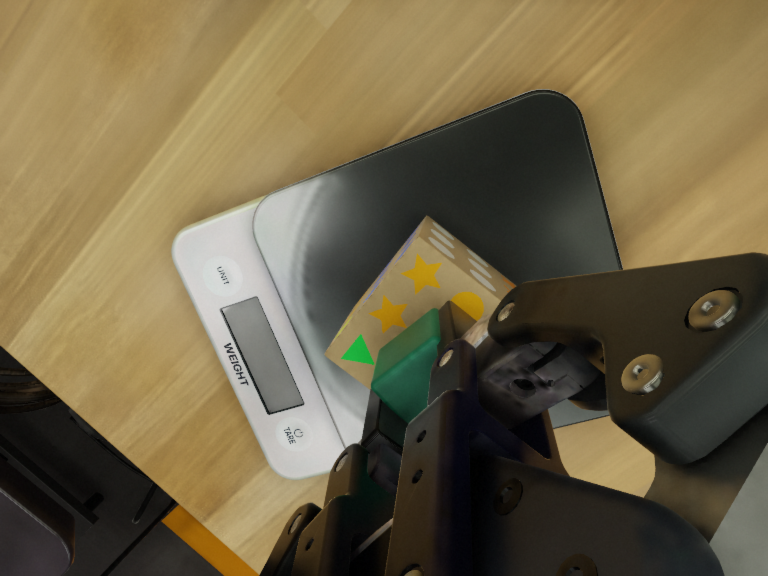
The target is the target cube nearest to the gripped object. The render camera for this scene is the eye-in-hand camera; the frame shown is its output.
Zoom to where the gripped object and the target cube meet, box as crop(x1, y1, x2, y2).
crop(230, 140, 650, 560)
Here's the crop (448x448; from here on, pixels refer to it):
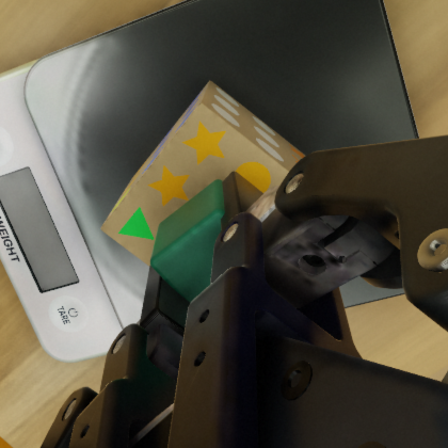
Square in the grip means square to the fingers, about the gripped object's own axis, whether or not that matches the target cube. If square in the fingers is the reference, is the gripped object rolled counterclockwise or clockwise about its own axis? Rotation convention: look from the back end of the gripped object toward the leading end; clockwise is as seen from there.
clockwise
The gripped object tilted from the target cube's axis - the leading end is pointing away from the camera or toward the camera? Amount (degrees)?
2° toward
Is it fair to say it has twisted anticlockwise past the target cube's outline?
No
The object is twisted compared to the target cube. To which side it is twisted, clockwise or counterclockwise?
Clockwise
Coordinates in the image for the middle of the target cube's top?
(215, 220)
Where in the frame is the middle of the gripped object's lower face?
(213, 229)
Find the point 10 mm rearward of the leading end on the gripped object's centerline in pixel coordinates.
(213, 244)
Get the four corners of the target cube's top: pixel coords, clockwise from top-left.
(201, 101), (340, 211), (227, 326), (99, 229)
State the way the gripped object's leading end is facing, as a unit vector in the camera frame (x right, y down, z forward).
[0.09, -0.31, 0.95]
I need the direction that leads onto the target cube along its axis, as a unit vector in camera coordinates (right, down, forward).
[0.13, -0.27, 0.95]
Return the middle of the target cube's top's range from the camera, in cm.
17.0 cm
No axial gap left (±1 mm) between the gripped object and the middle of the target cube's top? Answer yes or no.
no
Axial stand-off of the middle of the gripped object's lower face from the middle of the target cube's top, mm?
7 mm
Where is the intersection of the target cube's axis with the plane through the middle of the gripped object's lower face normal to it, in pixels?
(214, 229)
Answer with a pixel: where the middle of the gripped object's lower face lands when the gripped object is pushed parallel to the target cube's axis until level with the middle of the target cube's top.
(214, 220)
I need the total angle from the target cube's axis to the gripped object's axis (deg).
3
